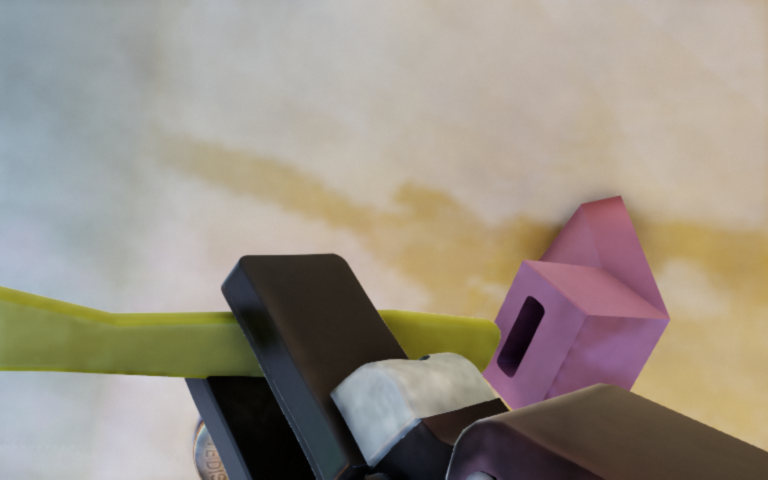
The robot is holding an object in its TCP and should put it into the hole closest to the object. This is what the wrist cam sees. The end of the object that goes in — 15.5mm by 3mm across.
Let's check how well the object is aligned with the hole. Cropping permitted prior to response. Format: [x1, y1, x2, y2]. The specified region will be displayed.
[340, 190, 580, 430]
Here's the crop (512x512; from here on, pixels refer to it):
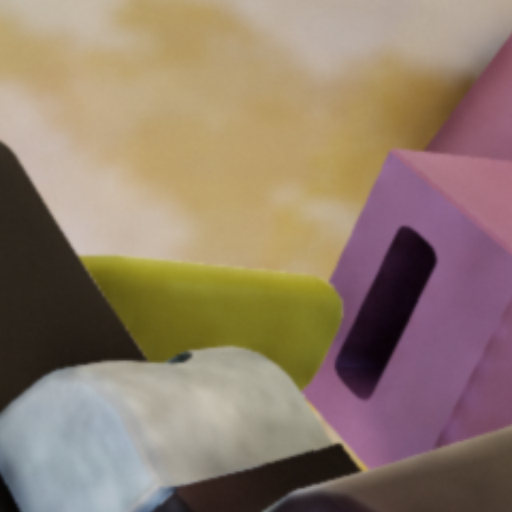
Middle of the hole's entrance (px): (384, 313)
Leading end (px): (323, 343)
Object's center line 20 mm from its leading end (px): (170, 338)
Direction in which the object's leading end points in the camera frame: [0.78, 0.12, 0.61]
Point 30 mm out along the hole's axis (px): (149, 307)
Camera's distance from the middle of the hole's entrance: 16.4 cm
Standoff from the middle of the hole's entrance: 11 mm
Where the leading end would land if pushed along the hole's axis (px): (402, 344)
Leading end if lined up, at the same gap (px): (305, 311)
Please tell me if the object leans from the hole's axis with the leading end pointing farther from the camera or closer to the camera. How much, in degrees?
Farther, 4.6°
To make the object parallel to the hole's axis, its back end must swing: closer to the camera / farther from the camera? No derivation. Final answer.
Farther
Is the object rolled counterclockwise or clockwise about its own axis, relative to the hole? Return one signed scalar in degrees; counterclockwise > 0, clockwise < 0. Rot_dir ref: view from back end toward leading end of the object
1.2
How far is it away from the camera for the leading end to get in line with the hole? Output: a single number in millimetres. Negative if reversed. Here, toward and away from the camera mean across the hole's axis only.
3
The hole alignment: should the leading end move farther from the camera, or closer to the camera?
Farther
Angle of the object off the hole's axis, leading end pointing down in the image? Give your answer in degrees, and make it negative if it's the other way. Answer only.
0.8
